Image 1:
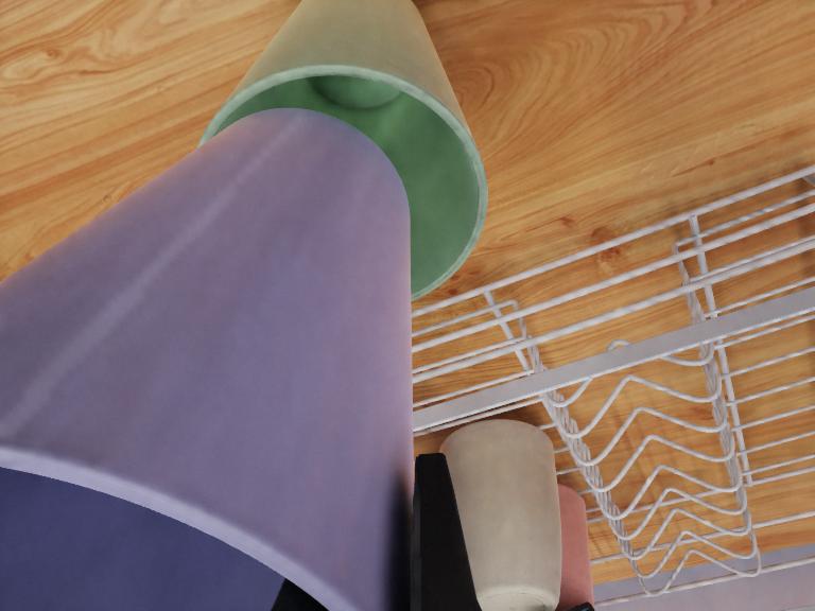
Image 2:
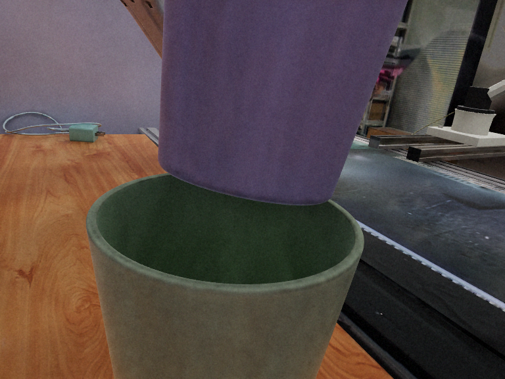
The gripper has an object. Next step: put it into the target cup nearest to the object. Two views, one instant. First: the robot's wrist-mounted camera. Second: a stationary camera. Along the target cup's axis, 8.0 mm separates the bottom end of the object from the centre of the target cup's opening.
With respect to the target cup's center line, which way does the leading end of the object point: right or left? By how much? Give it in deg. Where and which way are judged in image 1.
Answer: Right, 8 degrees
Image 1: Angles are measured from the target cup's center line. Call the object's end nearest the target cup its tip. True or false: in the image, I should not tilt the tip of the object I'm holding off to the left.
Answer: False
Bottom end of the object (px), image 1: [304, 210]
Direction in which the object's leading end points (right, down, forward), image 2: [-0.21, 0.96, 0.21]
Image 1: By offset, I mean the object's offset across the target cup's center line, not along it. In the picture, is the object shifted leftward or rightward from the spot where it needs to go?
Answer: It's shifted leftward.
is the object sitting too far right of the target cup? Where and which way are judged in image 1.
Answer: no
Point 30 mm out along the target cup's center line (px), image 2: [238, 120]
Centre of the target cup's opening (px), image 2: [229, 210]
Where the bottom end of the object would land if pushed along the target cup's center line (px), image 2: [242, 200]
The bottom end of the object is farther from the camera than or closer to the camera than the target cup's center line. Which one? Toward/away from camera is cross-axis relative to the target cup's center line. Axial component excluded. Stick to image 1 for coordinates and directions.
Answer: Closer
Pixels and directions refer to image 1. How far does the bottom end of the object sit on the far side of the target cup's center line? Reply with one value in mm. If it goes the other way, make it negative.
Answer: -2.9
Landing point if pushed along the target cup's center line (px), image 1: [307, 194]
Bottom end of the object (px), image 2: [245, 179]
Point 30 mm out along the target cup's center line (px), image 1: [334, 271]
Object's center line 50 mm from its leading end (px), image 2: [276, 31]
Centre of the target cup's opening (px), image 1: [341, 208]
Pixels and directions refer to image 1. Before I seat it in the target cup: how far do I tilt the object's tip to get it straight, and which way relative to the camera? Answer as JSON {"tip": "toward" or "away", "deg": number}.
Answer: {"tip": "toward", "deg": 5}
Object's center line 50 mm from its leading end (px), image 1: [254, 313]
